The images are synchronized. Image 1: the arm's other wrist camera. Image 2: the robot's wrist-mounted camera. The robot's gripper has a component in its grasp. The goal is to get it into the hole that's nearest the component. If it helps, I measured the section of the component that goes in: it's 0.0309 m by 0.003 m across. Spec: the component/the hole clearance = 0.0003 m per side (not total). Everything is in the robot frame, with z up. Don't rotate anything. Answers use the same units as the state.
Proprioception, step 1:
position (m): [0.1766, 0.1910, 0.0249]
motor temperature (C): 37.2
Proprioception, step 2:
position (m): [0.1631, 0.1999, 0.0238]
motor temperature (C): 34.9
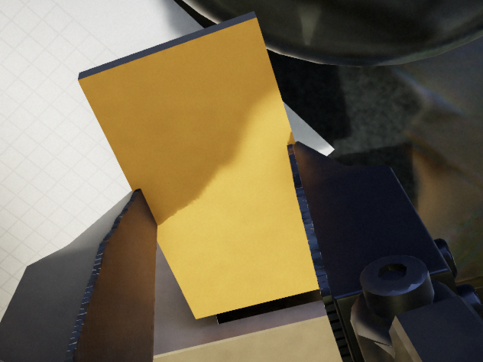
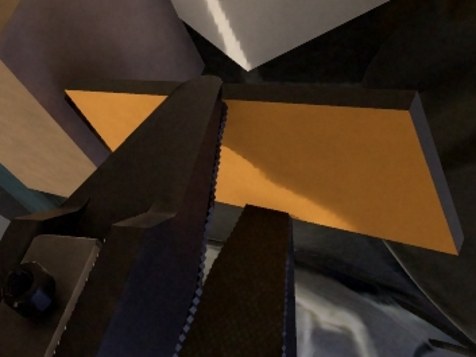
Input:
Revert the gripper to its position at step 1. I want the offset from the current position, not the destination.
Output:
[0.0135, -0.0089, 0.0011]
